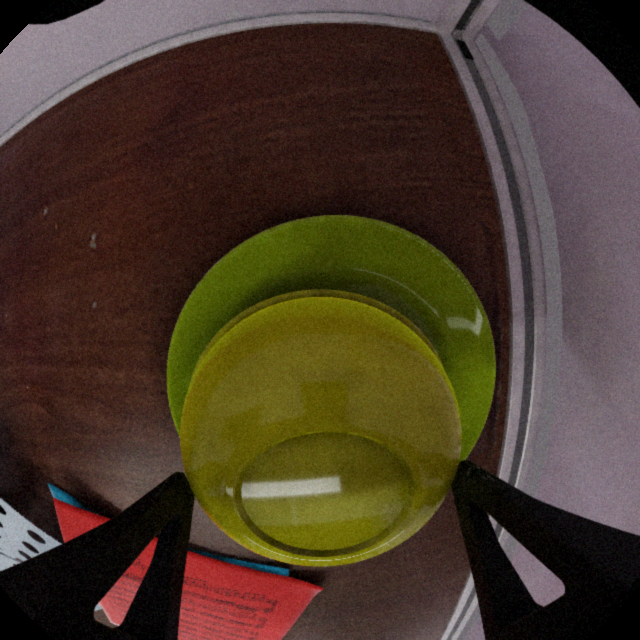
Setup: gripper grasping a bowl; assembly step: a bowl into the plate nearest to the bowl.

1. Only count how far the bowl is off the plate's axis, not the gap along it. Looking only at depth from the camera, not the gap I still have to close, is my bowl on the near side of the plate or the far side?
It's on the far side.
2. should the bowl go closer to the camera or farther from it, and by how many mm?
closer to the camera, 9 mm
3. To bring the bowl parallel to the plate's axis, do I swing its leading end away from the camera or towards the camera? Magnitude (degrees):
Away, 1°
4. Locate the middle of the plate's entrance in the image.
[340, 403]
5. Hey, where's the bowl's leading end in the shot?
[320, 428]
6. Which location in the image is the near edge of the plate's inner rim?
[308, 222]
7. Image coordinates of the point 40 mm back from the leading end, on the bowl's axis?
[324, 488]
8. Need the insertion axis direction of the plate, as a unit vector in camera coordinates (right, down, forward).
[-0.04, -0.10, 0.99]
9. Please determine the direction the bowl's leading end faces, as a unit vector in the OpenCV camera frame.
[-0.03, -0.12, 0.99]
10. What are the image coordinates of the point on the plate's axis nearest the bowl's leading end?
[341, 405]
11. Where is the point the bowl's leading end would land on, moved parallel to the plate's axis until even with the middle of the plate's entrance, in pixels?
[320, 425]
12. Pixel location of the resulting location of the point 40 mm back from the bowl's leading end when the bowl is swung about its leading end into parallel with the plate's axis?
[326, 486]
